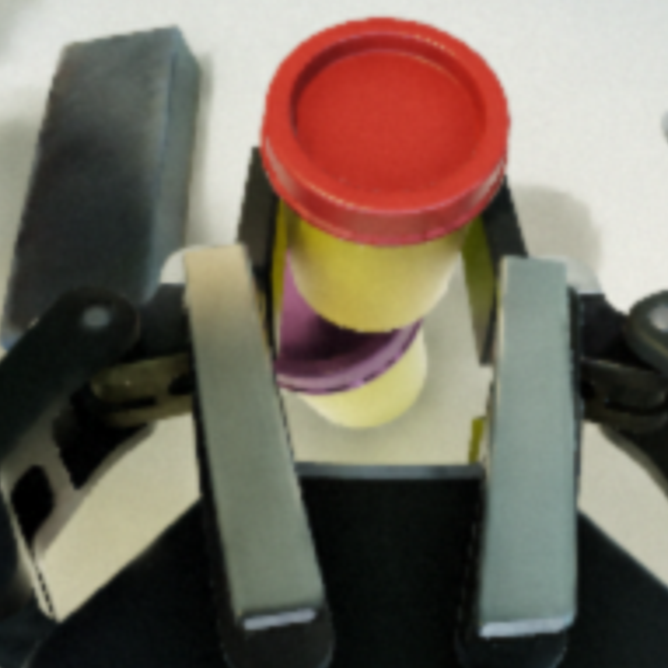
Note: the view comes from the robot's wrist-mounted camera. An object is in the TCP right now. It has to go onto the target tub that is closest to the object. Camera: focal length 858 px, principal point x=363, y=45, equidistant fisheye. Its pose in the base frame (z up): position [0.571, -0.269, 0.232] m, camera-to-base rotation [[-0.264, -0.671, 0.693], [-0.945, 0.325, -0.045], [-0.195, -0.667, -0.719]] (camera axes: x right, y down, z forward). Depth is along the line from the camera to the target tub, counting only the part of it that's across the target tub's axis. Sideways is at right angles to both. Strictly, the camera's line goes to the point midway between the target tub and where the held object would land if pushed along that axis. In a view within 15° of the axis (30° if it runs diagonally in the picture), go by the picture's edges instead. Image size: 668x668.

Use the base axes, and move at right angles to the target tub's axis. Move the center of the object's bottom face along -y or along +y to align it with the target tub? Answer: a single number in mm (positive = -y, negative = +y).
-14.1
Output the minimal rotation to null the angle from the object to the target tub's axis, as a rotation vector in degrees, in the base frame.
[-13, 5, 0]
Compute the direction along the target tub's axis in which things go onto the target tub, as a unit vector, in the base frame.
[0.00, 0.00, -1.00]
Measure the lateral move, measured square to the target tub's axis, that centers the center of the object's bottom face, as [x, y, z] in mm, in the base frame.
[3.0, 14.1, 0.0]
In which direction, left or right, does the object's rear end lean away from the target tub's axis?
right
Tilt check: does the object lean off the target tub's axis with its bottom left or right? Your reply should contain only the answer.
left
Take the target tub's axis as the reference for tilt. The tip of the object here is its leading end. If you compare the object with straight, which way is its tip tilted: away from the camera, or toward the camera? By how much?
Away from the camera, 7 degrees
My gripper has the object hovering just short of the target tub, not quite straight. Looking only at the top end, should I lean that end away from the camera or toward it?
Away from the camera.
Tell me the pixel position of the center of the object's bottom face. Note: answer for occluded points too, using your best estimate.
x=371, y=259
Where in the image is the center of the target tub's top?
x=317, y=284
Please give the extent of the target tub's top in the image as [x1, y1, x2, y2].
[221, 199, 416, 377]
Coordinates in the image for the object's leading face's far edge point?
x=341, y=194
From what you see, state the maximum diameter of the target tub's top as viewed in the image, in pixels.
200 px
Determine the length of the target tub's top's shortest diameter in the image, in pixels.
170 px
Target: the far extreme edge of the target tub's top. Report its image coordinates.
x=284, y=209
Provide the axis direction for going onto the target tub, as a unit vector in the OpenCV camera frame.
[0.19, 0.67, 0.72]
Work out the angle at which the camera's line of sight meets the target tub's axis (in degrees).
30°
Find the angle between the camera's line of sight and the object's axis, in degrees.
27°
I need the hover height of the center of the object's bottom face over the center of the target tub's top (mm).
8.3 mm
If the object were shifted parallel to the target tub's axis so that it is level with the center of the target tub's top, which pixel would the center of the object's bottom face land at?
x=377, y=275
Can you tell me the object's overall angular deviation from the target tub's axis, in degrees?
14°
